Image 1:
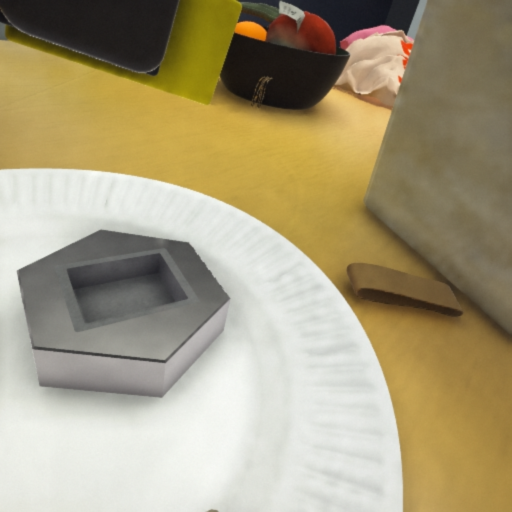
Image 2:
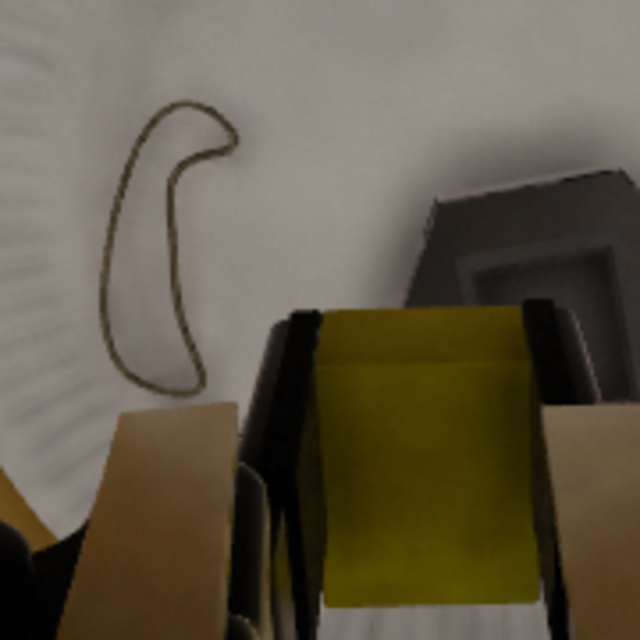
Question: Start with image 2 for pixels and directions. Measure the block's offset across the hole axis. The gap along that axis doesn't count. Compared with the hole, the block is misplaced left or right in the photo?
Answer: Left

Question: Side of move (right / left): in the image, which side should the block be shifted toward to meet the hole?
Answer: Right

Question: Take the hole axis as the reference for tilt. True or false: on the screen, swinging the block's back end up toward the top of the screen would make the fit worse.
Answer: False

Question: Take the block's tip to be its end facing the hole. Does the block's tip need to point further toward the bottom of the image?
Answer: Yes

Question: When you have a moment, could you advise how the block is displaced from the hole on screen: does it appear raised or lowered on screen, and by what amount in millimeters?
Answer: Raised, 6.2 mm

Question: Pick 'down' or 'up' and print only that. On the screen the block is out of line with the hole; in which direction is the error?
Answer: up

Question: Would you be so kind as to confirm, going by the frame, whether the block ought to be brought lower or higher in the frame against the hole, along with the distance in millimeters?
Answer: Lower, 6.2 mm

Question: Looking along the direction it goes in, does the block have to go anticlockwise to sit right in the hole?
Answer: Yes

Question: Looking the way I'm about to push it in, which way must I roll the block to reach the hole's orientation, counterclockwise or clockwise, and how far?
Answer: Counterclockwise, 9°.

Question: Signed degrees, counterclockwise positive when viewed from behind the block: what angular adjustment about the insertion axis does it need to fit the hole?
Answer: +9
